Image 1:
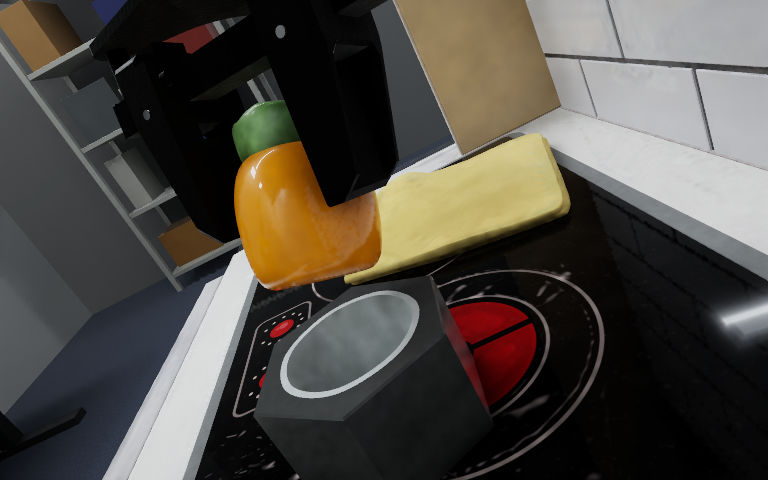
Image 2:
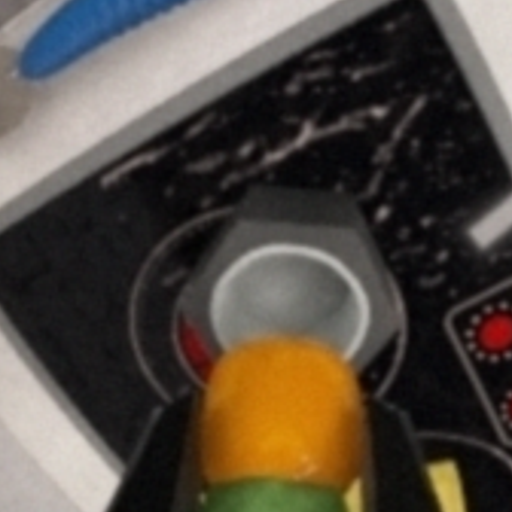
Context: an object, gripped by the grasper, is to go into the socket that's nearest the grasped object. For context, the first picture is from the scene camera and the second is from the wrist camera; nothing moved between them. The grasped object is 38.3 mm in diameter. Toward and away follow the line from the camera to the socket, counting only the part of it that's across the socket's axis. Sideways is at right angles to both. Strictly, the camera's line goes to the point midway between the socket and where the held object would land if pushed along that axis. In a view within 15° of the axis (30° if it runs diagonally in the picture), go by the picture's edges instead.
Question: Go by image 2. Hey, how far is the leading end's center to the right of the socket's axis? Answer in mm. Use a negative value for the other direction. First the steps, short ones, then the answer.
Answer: Leading end at (286,361), socket at (289,317)
Gap along the axis ≈ 17.9 mm
Pushed straight in, it lands at (289,326)
Its miss has a component of 1.3 px to the right
Scale that way ≈ 3.61 px/mm
Offset = 1.3 / 3.61 = 0.4 mm
=> 0.4

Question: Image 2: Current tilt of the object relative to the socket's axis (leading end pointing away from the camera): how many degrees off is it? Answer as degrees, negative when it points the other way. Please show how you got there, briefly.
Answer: Leading end at (286,361)
30 mm back along its center line: (279,474)
If it were straight, that would be at (278,437)
The difference has a component of 49.2 px further from the camera
At about 3.27 px/mm, that's 49.2 / 3.27 = 15.0 mm
Its back end leans asin(15.0 / 30) = 30° that way, so its leading end points nearer to the camera
=> -30

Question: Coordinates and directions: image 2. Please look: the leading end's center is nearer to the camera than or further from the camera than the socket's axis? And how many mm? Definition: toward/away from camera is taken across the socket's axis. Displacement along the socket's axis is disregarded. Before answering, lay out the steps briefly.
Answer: Image 2: leading end at (286,361), socket at (289,317)
Image 1: leading end at (321,281), socket at (347,339)
Let g be the gap along the axis, d the offset away from image 2's camera, and s the offset to the right in image 2
s ≈ 0.4 mm
In image 2 it looks 11.2 mm out along the axis: 0.48 g + 0.87 d = 11.2
In image 1 it looks 16.8 mm out along the axis: 0.88 g + 0.31 d + 0.36 s = 16.8
Solving: g = 17.9 mm, d = 3.0 mm
=> 3.0 mm further

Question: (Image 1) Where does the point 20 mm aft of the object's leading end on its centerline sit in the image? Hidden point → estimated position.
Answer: (307,209)

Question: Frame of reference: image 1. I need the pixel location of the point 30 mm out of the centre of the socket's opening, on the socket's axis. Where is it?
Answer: (293,251)

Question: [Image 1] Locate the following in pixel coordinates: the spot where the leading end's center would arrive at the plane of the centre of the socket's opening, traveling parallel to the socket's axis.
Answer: (352,332)
